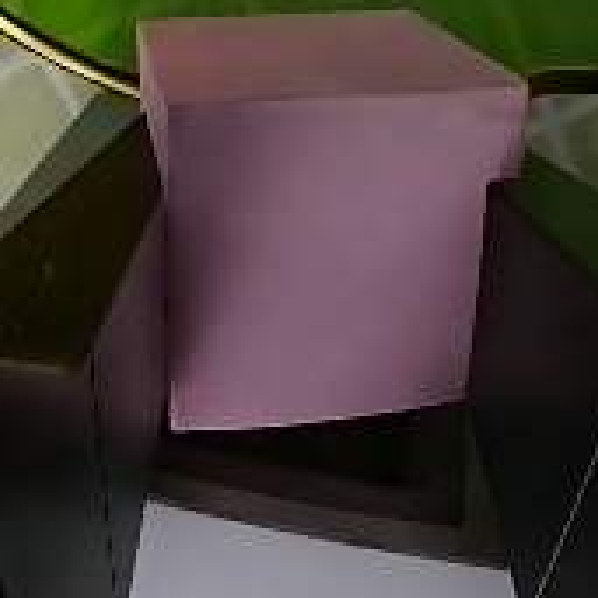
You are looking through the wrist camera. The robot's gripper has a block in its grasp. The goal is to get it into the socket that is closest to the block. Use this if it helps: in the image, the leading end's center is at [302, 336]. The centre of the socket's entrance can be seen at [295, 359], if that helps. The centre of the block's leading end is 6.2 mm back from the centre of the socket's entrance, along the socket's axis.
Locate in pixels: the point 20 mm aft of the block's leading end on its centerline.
[307, 173]

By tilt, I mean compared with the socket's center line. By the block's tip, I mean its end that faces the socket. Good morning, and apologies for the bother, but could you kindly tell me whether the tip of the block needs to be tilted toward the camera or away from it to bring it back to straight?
Away

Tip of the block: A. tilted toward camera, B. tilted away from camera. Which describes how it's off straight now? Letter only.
A

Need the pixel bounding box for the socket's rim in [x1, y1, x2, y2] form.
[110, 251, 440, 494]

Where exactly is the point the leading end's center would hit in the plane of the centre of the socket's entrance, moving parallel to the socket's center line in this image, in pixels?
[294, 375]

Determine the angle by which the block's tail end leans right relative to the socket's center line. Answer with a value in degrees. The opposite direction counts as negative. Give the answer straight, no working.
-7

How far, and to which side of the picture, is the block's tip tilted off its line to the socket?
7° to the right

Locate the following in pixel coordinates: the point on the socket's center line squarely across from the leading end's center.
[302, 319]

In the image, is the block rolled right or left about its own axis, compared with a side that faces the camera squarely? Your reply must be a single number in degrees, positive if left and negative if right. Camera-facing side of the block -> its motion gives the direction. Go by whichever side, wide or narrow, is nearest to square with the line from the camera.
-13

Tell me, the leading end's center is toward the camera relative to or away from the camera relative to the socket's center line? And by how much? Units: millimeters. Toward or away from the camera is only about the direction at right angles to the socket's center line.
Toward, 3 mm

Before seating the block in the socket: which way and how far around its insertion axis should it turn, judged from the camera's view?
clockwise 20°
